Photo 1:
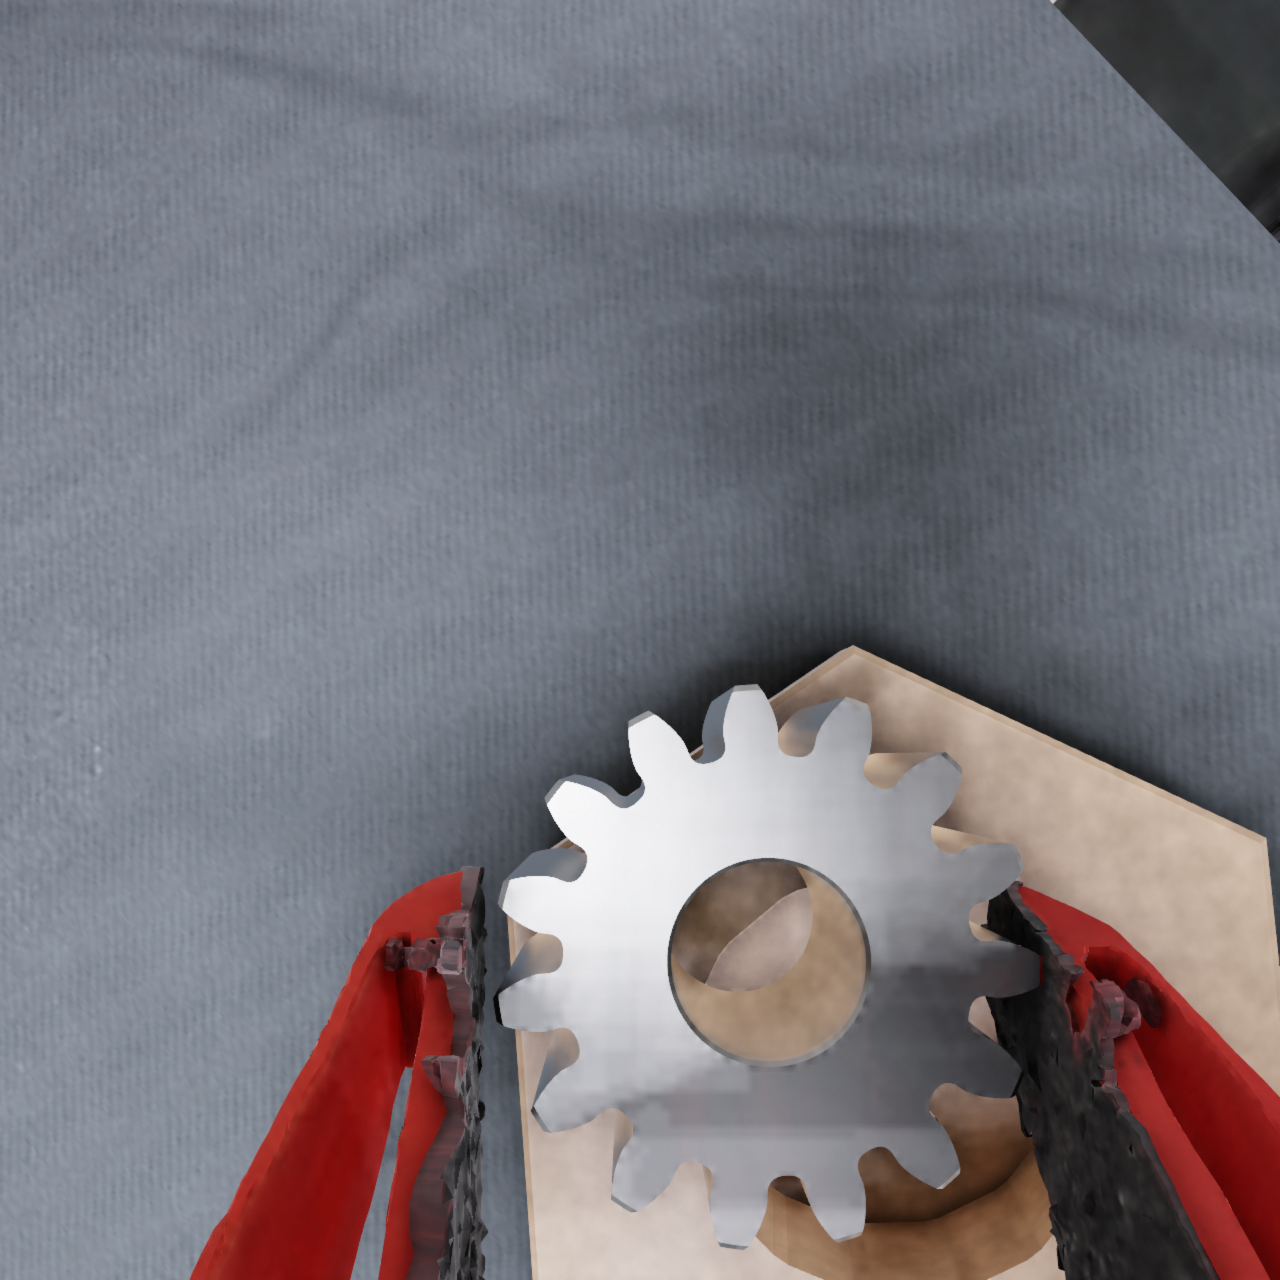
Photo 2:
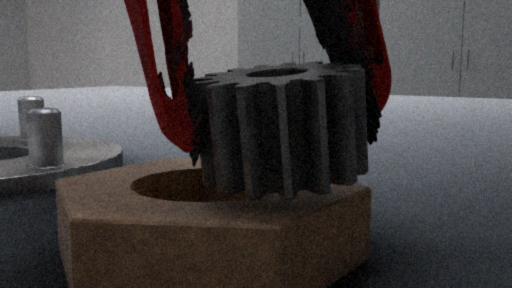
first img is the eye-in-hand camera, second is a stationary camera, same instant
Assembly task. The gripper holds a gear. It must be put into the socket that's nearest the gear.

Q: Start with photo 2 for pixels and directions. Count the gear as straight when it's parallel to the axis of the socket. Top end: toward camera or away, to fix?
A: away
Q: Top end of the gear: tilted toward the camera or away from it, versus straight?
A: Toward
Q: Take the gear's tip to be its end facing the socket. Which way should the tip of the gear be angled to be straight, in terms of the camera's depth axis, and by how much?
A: Toward the camera, 6°
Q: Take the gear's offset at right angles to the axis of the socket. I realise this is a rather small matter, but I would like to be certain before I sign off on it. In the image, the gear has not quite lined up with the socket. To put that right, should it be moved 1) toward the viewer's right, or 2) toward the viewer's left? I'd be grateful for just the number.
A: 2
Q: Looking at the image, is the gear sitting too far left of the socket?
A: No
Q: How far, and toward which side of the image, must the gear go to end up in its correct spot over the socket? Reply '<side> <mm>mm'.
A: left 20mm
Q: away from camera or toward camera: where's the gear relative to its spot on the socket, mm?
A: toward camera, 12 mm
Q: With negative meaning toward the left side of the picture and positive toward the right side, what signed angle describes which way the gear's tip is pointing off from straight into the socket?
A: +5°
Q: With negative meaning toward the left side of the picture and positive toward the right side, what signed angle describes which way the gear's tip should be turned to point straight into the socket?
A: -5°
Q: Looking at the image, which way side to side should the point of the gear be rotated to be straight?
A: Left
